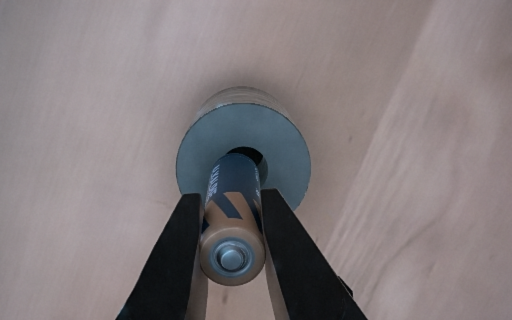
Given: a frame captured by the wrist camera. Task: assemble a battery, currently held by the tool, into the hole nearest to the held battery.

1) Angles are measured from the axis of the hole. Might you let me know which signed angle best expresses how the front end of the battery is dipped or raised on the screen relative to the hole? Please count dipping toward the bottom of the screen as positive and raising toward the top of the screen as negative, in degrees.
-5°

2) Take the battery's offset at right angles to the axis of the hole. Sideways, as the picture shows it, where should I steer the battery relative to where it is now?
Further right

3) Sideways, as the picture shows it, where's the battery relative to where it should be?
Too far left
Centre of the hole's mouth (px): (243,170)
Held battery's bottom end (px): (234,175)
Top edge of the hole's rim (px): (243,146)
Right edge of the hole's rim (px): (268,170)
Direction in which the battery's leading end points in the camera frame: [-0.03, -0.32, 0.95]

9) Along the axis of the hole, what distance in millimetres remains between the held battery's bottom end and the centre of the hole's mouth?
Hard to tell from nearly end-on: roughly 0 to 16 mm. A side view would settle it.
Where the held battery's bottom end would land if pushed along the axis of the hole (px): (234,170)
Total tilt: 5 degrees
